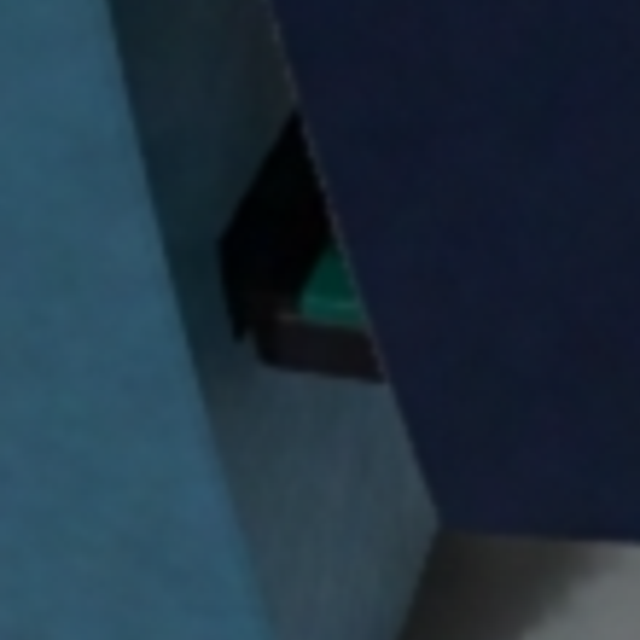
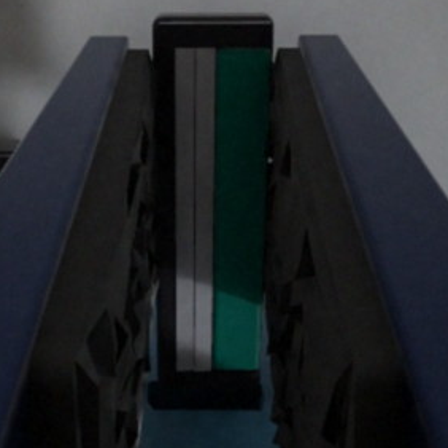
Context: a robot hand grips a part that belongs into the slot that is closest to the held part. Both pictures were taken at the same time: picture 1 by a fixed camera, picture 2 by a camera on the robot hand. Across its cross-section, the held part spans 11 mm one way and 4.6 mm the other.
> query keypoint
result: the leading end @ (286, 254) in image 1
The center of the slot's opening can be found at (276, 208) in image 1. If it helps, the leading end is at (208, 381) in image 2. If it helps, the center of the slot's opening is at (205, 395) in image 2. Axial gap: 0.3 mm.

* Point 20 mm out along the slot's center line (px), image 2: (208, 213)
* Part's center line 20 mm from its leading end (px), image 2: (210, 206)
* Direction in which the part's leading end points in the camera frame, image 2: [0.02, 0.92, 0.38]
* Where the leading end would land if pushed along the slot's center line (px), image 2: (208, 384)
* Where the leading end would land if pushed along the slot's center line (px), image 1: (280, 253)
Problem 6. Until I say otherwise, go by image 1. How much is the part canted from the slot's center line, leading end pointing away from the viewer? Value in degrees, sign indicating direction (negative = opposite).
1
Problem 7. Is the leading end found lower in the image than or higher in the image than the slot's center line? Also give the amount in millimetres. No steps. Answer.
1.9 mm lower
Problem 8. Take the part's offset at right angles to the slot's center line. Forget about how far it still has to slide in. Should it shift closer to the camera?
Yes
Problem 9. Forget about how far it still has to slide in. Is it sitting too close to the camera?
No
